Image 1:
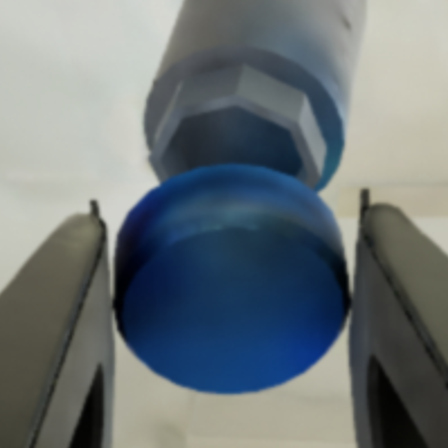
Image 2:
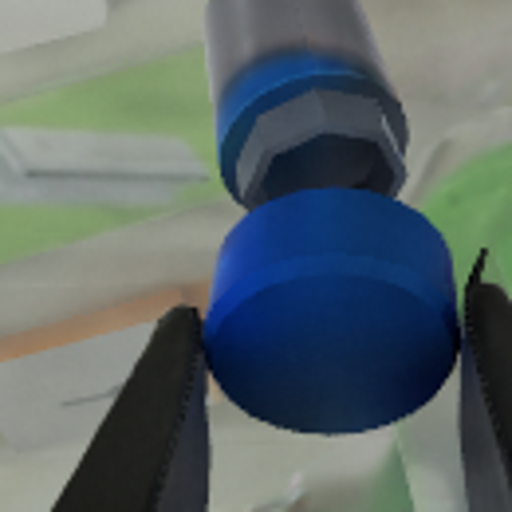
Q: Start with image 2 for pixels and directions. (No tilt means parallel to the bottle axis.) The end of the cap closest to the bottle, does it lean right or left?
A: It leans right.
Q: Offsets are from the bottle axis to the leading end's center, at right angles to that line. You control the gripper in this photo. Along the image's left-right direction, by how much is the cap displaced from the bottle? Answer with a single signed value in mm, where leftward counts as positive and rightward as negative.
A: +1.4 mm
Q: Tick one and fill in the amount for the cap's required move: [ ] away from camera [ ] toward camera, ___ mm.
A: Away from camera, 2.1 mm
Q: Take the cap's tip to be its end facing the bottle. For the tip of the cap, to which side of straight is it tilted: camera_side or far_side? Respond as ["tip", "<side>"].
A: ["tip", "far_side"]
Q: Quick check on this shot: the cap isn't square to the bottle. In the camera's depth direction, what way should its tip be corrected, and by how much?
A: Toward the camera, 2°
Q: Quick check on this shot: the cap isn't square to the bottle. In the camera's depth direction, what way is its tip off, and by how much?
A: Away from the camera, 2°
